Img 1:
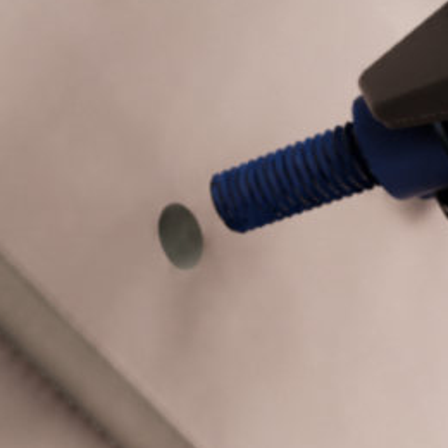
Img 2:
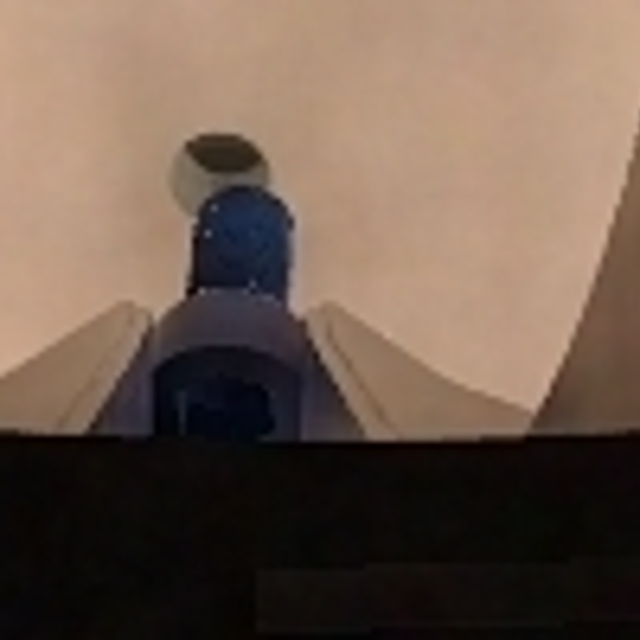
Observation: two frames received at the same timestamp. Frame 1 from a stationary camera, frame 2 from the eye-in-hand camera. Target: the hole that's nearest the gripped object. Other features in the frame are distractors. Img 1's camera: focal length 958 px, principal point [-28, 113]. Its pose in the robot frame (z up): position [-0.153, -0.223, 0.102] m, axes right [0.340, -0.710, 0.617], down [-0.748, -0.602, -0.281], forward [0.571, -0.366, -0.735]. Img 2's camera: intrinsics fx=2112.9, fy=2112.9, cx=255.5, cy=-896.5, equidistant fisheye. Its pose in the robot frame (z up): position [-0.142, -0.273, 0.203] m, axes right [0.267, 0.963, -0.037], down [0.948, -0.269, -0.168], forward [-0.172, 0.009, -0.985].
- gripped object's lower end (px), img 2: [244, 222]
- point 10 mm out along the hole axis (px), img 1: [243, 221]

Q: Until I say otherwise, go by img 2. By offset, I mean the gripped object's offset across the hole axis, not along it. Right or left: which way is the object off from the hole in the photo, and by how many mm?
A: Right, 3 mm

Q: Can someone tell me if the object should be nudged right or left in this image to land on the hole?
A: It should be nudged left.
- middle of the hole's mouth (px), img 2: [219, 179]
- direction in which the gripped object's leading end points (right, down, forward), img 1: [-0.71, 0.37, 0.60]
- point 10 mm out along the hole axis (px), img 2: [213, 217]

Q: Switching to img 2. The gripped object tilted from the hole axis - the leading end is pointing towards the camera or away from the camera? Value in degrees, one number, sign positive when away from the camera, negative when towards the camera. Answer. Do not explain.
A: -11

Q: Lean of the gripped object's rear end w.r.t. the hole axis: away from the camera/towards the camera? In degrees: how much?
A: away, 11°
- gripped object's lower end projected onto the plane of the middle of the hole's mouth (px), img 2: [248, 188]
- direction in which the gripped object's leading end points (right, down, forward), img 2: [0.05, -0.02, 1.00]
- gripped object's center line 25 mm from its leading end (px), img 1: [420, 135]

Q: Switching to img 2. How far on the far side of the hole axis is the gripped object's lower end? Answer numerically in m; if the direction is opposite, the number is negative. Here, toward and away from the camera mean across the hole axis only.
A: 0.001

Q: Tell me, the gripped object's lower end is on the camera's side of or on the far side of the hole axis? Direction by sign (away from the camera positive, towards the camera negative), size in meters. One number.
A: 0.001
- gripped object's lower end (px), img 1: [227, 204]
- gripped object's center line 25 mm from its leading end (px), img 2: [226, 387]
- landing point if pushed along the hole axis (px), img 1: [174, 218]
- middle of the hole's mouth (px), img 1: [182, 236]

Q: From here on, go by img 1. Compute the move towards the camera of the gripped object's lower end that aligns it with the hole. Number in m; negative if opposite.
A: -0.001
